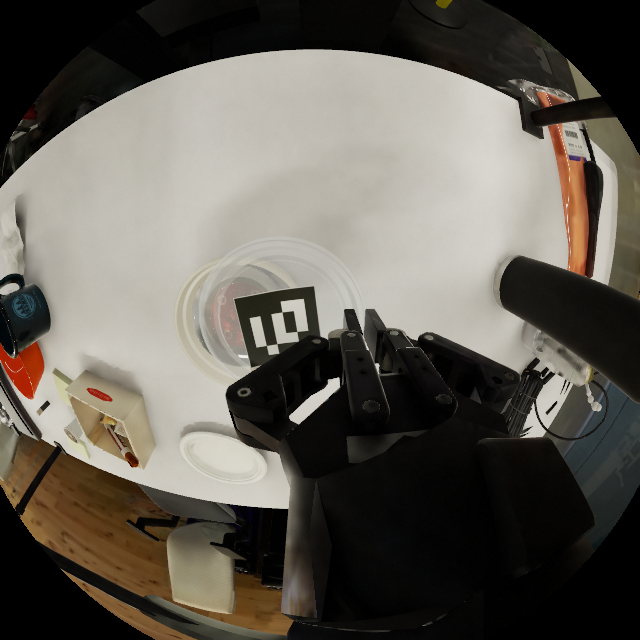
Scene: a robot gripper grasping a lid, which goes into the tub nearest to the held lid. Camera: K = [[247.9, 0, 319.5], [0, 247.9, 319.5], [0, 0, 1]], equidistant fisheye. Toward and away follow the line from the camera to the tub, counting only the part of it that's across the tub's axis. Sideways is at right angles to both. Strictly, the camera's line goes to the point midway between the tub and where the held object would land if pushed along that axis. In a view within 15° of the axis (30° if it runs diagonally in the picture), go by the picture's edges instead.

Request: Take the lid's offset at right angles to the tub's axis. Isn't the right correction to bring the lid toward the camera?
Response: No

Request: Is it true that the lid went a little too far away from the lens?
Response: No

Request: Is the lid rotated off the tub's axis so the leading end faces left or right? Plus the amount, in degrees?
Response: 0 deg

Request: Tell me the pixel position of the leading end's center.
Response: (281, 321)

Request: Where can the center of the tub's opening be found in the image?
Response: (238, 332)

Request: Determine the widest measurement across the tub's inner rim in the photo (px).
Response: 138

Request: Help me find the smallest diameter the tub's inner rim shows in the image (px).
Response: 121

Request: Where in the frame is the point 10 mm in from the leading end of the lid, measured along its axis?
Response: (279, 327)

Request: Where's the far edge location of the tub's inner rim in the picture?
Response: (220, 382)

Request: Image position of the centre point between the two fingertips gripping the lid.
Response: (358, 322)

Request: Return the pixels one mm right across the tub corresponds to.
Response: 1.3

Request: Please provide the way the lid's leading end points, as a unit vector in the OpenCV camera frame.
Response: [-0.04, -0.38, 0.92]

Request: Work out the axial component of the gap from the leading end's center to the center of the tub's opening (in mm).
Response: 4

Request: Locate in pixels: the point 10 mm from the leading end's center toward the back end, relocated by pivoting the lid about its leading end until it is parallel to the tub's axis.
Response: (279, 327)

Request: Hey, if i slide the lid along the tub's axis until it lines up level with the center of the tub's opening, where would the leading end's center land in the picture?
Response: (281, 319)

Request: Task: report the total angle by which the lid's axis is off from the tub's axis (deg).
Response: 1
